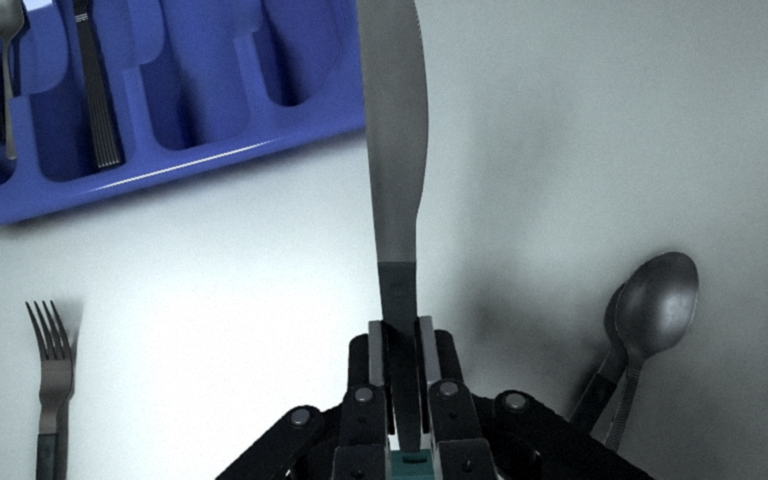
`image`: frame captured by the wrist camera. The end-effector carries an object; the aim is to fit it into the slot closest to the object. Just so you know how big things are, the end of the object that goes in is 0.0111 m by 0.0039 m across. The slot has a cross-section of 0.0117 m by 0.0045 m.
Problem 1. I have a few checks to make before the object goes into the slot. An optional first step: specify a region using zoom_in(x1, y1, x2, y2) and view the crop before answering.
zoom_in(360, 370, 470, 480)
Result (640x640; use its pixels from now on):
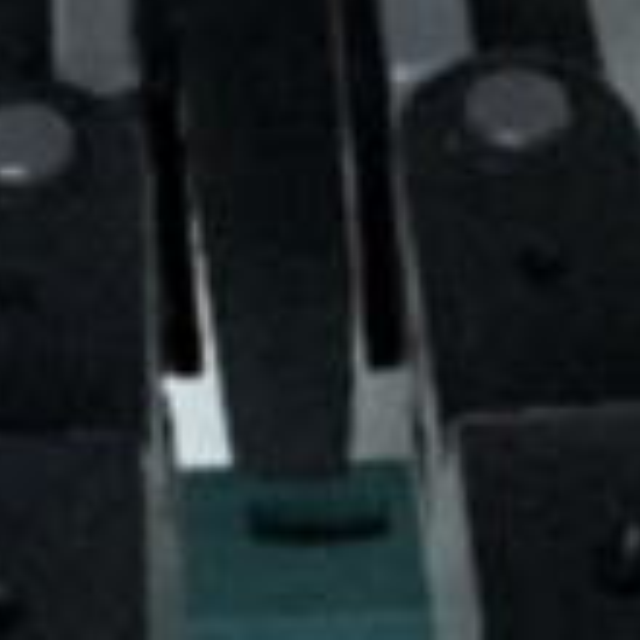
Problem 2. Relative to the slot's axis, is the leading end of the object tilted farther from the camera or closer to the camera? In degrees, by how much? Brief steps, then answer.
If it were straight, the object would be seen about 41° from end-on
It's seen about 31° from end-on
Its tail end leans 41 - 31 = 10° closer to the camera, so its leading end points farther from the camera
Answer: farther, 10°
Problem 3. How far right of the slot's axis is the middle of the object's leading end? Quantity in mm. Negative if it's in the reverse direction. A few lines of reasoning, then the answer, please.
Leading end at [292, 470], slot at [318, 521]
Gap along the axis ≈ 5.4 mm
Pushed straight in, it lands at [295, 518]
Its miss has a component of 22.3 px left
Scale that way ≈ 12.28 px/mm
Offset = 22.3 / 12.28 = 1.8 mm
Answer: -1.8
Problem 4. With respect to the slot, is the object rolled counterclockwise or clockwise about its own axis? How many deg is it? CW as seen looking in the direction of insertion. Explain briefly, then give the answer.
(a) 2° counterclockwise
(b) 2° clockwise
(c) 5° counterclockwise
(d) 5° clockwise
Across its leading end, its midline runs from [233, 468] to [351, 473]
Matched to the slot, that would run from [233, 473] to [351, 468]
So it's rolled about 5° clockwise
Answer: d
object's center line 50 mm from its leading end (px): [266, 67]
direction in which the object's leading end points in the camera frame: [0.07, 0.82, 0.57]
